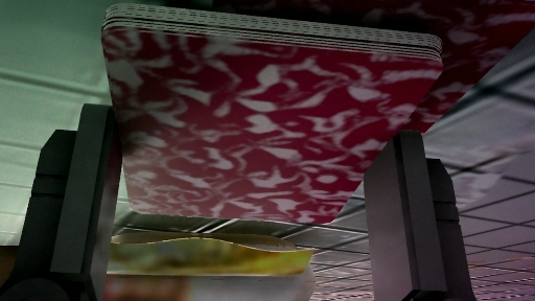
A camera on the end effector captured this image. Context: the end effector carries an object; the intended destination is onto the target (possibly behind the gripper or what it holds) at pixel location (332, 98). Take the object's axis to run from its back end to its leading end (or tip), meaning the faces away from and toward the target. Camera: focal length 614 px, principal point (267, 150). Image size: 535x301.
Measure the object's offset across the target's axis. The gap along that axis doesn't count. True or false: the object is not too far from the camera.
False

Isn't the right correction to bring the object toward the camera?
Yes

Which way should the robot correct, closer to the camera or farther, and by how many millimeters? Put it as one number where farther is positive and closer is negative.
-3 mm

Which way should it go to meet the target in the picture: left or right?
Right

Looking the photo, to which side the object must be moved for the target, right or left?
Right

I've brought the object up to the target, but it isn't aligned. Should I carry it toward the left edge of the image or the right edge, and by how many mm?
The right edge, 19 mm

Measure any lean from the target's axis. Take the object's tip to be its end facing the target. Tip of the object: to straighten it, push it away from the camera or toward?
Toward

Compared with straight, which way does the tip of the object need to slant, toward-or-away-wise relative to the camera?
Toward the camera

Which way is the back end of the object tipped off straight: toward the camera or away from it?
The back end is tipped toward the camera.
